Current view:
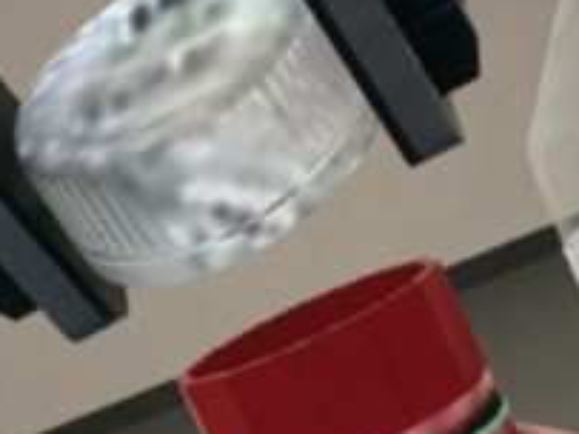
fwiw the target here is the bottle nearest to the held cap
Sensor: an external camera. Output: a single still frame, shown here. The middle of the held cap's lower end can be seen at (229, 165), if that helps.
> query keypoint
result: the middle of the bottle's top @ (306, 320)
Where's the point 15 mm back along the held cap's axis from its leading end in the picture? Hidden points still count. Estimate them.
(163, 66)
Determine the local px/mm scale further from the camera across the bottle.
1.1
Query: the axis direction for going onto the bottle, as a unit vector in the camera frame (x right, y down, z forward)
[0.42, 0.89, 0.19]
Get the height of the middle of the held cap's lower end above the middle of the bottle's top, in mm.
20 mm
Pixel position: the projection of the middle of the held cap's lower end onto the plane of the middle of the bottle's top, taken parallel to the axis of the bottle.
(303, 321)
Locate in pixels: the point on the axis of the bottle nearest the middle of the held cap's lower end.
(233, 163)
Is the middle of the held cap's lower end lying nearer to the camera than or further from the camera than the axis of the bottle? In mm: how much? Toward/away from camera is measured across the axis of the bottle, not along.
Unclear from this view: somewhere between 9 mm nearer and 2 mm further. I'd look again from closer, or from another side.
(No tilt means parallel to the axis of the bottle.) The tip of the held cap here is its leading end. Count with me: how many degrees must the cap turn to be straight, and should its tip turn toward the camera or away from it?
25 degrees, toward the camera.
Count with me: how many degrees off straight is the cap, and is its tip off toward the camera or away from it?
25 degrees, away from the camera.
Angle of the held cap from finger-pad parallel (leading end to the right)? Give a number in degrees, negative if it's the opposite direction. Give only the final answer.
-1
